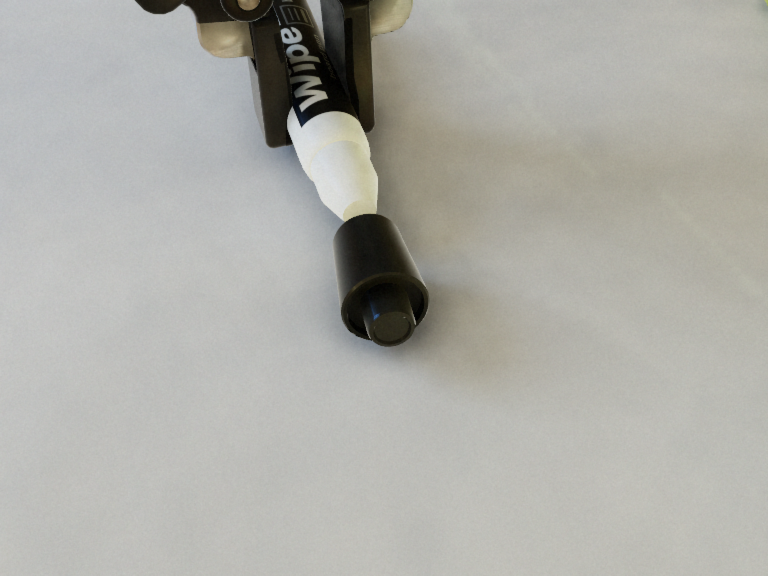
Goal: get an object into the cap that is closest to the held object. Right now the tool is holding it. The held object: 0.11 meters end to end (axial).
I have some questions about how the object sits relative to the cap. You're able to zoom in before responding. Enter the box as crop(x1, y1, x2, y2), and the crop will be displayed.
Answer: crop(260, 120, 490, 350)
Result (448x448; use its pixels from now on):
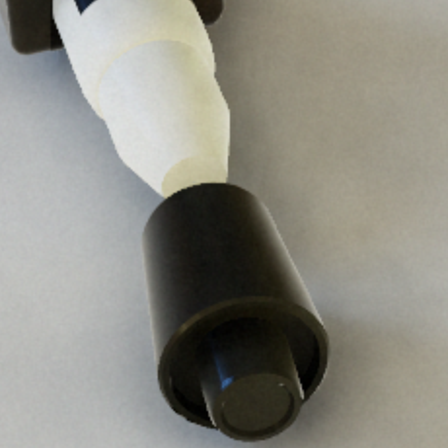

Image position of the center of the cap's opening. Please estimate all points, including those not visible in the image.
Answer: (206, 235)

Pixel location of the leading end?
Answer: (194, 181)

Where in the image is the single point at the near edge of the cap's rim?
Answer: (192, 187)

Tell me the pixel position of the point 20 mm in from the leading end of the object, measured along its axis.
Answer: (152, 80)

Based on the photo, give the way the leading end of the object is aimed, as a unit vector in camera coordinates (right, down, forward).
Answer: [0.27, 0.67, -0.69]

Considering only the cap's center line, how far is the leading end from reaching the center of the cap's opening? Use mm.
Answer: 10.4 mm

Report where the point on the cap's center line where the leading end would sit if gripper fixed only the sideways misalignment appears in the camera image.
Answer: (191, 182)

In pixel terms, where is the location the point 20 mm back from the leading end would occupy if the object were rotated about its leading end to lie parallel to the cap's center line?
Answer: (166, 87)

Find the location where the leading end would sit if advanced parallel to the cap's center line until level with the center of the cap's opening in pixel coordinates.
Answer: (209, 235)

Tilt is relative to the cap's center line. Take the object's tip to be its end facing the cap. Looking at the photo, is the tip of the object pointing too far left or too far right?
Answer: It's pointing too far right.

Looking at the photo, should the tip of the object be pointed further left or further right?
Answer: It should be pointed further left.

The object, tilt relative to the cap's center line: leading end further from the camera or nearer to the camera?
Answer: further

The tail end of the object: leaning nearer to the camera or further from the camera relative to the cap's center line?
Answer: nearer

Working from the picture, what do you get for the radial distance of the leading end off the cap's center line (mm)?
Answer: 0.4
